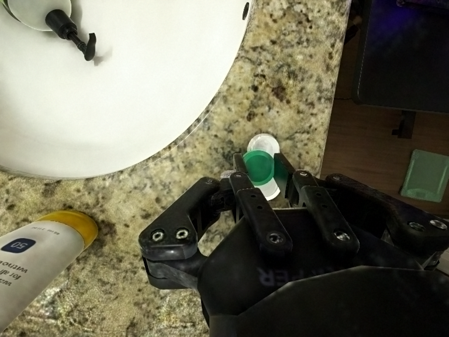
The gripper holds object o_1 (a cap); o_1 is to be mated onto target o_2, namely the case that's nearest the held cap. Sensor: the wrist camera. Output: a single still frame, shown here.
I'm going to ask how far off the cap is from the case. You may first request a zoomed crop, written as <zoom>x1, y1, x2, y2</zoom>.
<zoom>200, 120, 300, 220</zoom>
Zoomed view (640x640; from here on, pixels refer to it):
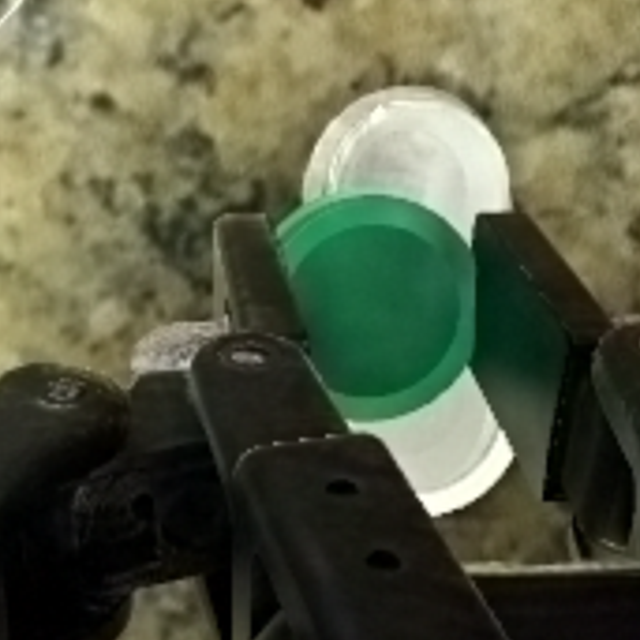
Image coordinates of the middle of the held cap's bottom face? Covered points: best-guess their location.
(358, 298)
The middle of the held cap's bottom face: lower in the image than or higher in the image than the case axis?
lower
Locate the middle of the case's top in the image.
(423, 193)
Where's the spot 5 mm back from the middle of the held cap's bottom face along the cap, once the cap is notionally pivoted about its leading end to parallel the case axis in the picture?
(369, 303)
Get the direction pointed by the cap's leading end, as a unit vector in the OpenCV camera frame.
[-0.04, -0.21, 0.98]
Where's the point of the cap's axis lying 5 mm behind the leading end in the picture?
(365, 305)
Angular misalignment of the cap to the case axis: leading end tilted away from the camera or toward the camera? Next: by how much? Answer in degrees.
away, 5°
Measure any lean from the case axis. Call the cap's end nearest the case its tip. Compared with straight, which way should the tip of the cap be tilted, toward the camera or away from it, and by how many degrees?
Toward the camera, 5°
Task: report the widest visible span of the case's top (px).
186 px
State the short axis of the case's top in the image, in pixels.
175 px
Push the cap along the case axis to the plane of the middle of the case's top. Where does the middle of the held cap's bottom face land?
(339, 289)
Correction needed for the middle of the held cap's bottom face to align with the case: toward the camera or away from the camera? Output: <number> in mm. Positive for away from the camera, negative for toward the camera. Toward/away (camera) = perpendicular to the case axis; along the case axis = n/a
7.8
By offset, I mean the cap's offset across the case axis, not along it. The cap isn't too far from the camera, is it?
No, it isn't.
